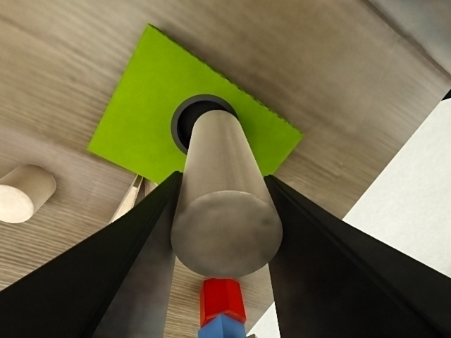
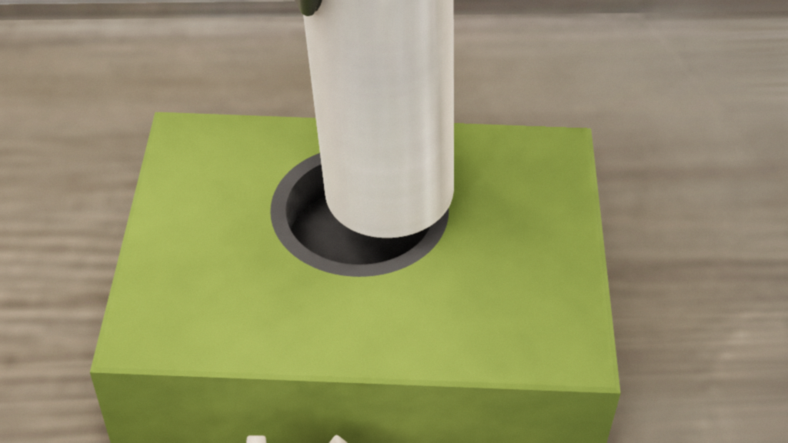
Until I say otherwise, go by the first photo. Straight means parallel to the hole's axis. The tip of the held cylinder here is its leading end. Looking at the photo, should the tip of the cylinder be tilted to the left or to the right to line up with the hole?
To the left.

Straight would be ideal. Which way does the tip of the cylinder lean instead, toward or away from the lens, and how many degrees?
Away from the lens, 2°

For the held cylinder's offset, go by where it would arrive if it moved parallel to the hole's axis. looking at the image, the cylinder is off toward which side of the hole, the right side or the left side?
the right side

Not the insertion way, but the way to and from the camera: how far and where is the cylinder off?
3 mm too far from the camera
